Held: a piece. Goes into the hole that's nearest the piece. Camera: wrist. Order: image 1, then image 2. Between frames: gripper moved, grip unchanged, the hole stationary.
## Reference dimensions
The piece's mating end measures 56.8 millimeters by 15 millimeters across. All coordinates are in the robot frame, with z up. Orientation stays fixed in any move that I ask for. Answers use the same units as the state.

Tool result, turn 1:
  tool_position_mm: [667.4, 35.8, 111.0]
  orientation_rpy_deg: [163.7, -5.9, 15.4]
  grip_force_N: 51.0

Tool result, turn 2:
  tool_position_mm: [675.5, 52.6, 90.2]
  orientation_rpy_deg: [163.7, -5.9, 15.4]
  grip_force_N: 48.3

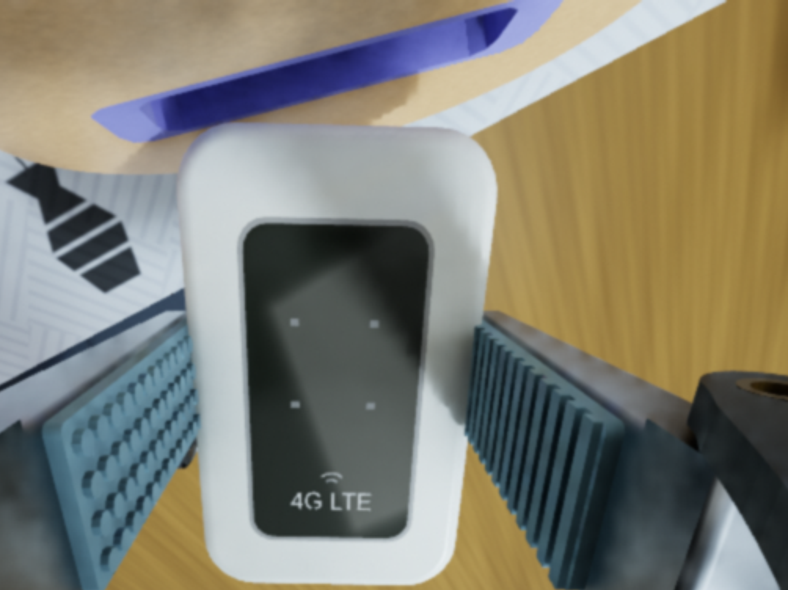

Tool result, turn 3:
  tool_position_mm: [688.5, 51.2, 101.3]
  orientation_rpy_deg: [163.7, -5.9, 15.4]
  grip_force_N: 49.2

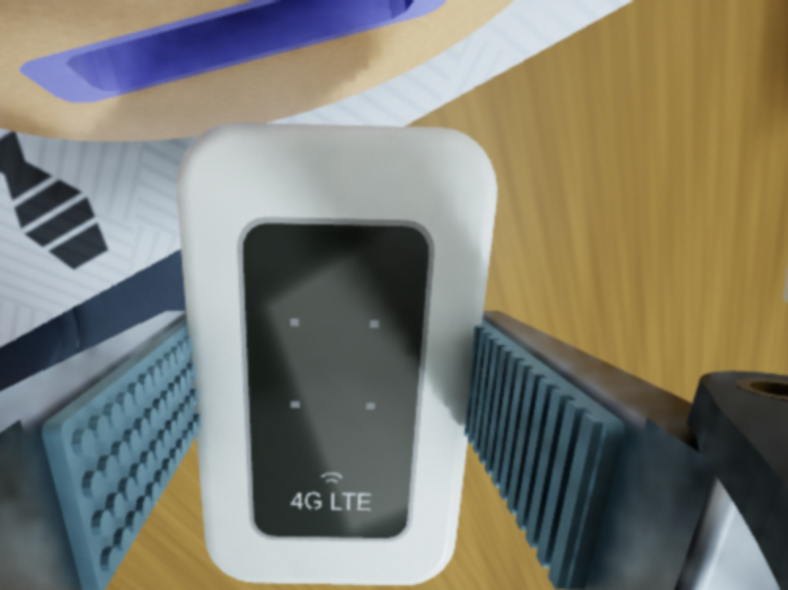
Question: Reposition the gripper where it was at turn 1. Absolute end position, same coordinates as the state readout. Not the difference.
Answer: [667.4, 35.8, 111.0]
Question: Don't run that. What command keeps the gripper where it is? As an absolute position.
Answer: [688.5, 51.2, 101.3]
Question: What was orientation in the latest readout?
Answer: [163.7, -5.9, 15.4]
